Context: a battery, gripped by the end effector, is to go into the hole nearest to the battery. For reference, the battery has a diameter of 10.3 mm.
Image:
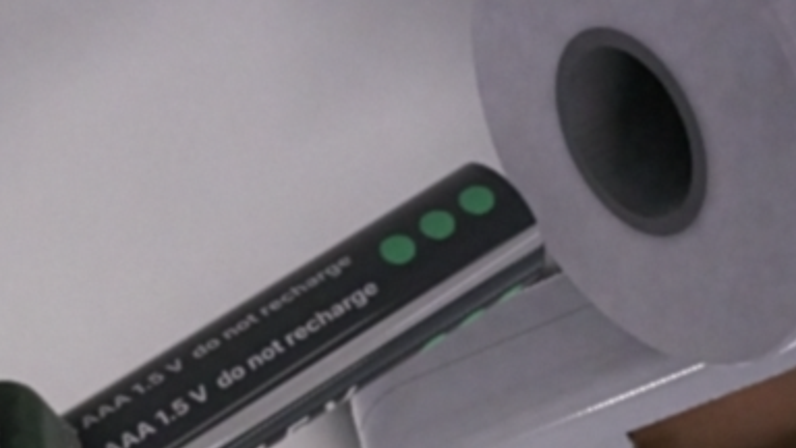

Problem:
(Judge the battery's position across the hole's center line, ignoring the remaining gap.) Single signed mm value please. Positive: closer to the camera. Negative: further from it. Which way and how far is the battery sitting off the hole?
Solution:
2.2
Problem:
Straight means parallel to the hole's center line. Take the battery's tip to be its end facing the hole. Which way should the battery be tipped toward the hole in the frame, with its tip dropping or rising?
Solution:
dropping
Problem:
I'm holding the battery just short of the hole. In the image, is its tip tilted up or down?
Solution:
Up
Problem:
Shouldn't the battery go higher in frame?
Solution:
Yes
